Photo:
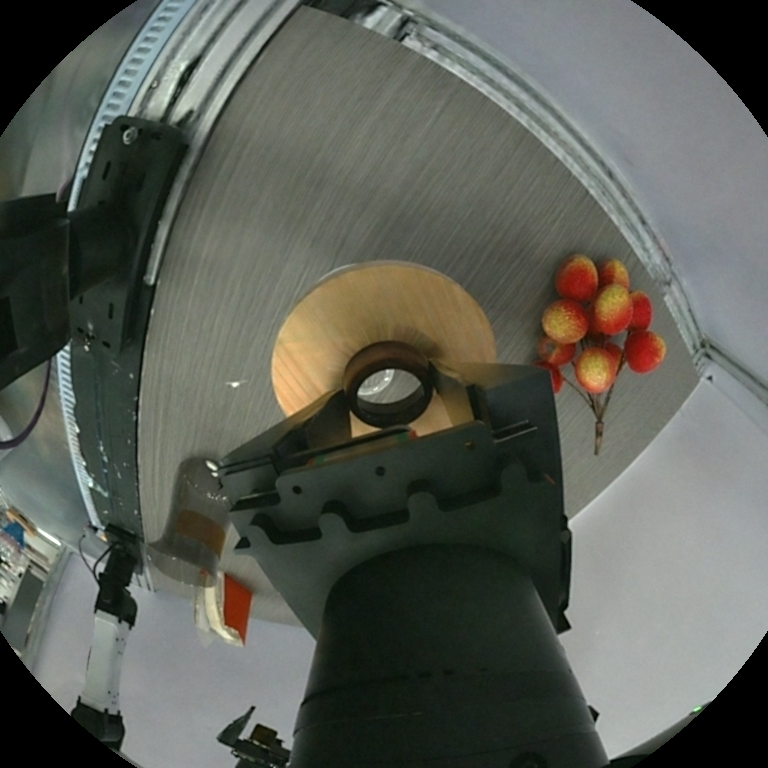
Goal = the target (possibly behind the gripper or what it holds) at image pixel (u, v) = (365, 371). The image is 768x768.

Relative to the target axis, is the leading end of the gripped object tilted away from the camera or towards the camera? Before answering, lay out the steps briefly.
If it were straight, the gripped object would be seen about 30° from end-on
It's seen about 32° from end-on
Its back end leans 32 - 30 = 2° away from the camera, so its leading end points towards the camera
So: towards
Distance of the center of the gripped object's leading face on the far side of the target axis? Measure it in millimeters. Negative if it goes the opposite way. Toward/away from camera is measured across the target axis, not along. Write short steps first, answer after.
Leading end at [385, 368], target at [365, 371]
Gap along the axis ≈ 8.7 mm
Pushed straight on, it lands at [383, 361]
Its miss has a component of 7.5 px towards the camera
Scale that way ≈ 1.5 px/mm
Offset = 7.5 / 1.5 = 5.0 mm
So: -5.0
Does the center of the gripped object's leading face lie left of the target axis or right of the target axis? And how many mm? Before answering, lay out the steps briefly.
Leading end at [385, 368], target at [365, 371]
Gap along the axis ≈ 8.7 mm
Pushed straight on, it lands at [383, 361]
Its miss has a component of 19.4 px right
Scale that way ≈ 1.72 px/mm
Offset = 19.4 / 1.72 = 11.3 mm
So: right, 11.3 mm
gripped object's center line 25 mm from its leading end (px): [390, 395]
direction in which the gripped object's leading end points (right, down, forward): [-0.10, -0.56, 0.82]
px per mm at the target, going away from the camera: 1.5
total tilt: 2°
